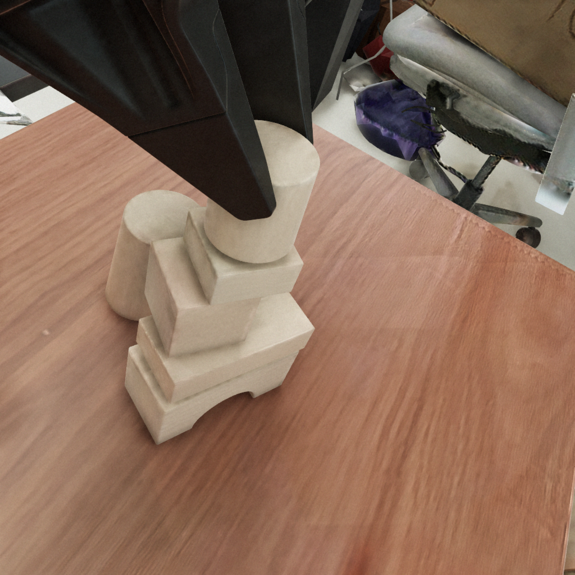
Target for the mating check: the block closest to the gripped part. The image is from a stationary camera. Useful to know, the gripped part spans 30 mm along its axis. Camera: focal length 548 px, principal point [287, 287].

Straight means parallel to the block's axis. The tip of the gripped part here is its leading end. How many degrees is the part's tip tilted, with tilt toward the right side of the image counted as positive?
3°
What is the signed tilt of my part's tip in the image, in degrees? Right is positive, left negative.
3°
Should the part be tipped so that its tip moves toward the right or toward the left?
Its tip should move toward the left.
